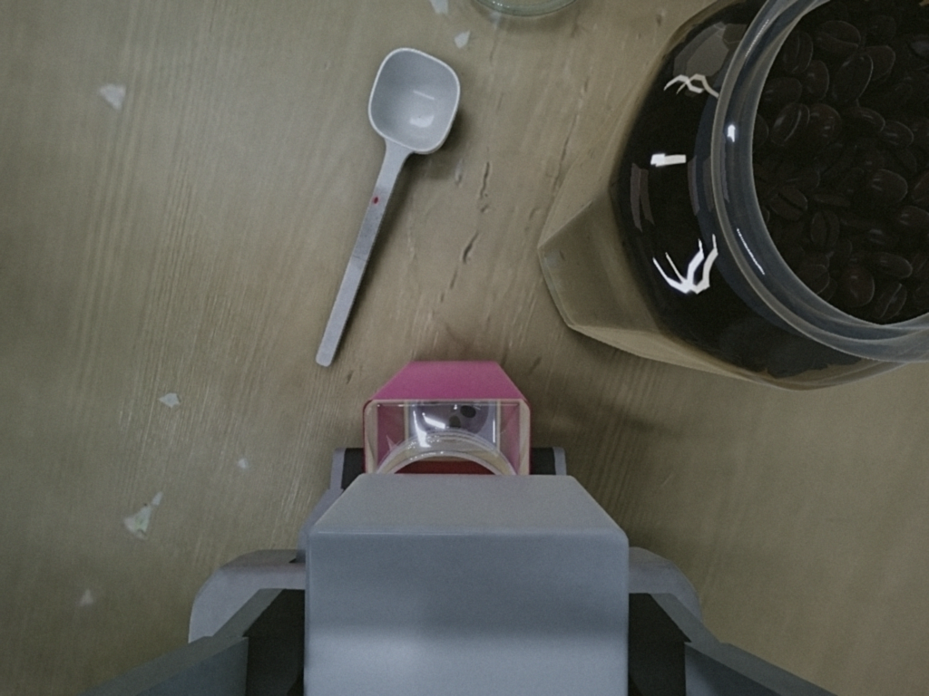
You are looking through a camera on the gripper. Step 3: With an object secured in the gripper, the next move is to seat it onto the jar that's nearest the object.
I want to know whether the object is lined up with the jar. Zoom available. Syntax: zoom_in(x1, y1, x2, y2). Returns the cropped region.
zoom_in(220, 336, 580, 696)
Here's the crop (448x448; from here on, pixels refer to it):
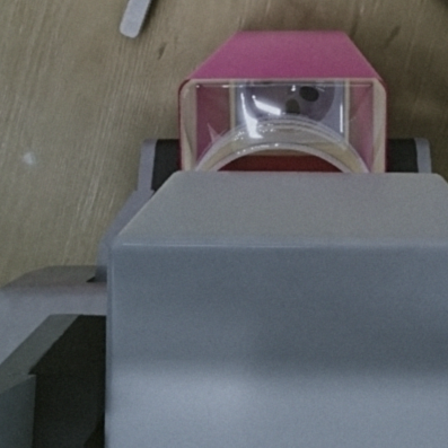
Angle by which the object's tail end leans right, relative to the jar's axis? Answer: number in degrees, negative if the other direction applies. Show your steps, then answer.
Leading end at (305, 310)
20 mm back along its center line: (306, 390)
If it were straight, that would be at (308, 403)
The difference has a component of 2.3 px left
At about 6.37 px/mm, that's 2.3 / 6.37 = 0.4 mm
Its tail end leans asin(0.4 / 20) = 1° that way, so its leading end points right
Final answer: -1
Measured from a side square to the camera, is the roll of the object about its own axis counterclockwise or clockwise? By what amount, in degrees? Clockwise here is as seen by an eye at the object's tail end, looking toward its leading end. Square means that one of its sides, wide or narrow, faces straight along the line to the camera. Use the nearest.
Clockwise, 1°
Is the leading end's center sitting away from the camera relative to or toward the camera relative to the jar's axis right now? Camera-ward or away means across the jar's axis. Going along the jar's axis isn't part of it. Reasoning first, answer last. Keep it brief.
Leading end at (305, 310), jar at (279, 245)
Gap along the axis ≈ 3.4 mm
Pushed straight on, it lands at (305, 298)
Its miss has a component of 52.5 px away from the camera
Scale that way ≈ 4.59 px/mm
Offset = 52.5 / 4.59 = 11.4 mm
Final answer: Away
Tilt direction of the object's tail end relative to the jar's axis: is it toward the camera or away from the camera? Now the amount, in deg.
Toward, 6°
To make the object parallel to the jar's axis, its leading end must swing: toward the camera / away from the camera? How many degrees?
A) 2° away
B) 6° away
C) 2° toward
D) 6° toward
D
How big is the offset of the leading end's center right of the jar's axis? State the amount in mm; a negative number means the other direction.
5.6
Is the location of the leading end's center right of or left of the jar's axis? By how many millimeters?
Right, 5.6 mm
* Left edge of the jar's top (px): (172, 244)
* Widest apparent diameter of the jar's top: 210 px
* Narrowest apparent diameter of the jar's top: 201 px
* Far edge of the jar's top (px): (277, 345)
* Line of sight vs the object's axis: 32°
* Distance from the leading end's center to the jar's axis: 12.7 mm
